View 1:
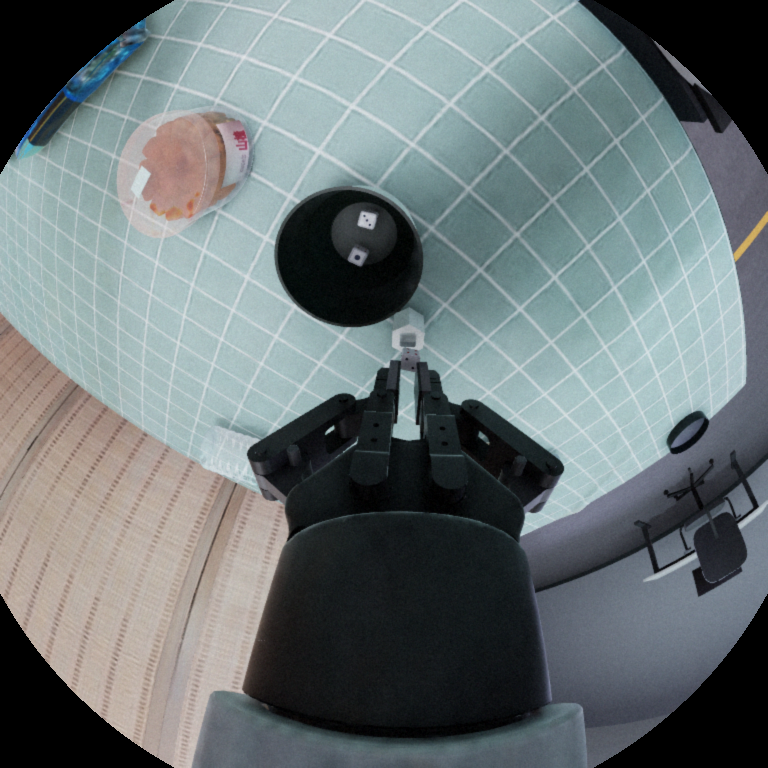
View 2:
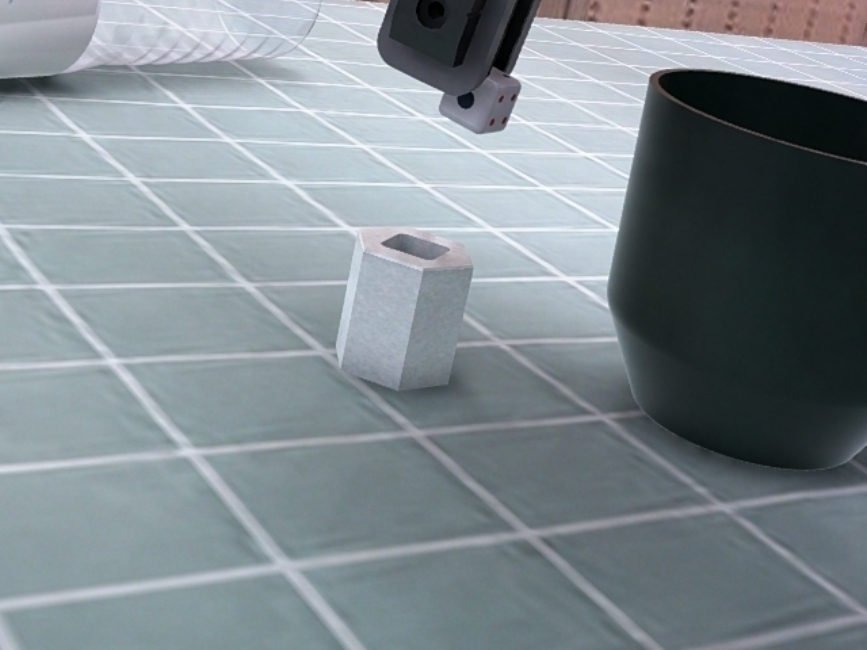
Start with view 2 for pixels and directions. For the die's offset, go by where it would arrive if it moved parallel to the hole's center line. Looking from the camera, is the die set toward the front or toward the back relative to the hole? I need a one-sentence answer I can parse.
It is set toward the front.
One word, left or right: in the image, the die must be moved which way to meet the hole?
left
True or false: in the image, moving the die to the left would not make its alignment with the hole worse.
True
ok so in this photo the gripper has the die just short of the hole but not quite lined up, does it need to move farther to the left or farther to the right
farther to the left
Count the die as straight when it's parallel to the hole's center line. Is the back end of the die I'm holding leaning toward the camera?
Yes.
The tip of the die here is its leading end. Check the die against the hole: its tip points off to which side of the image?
Left
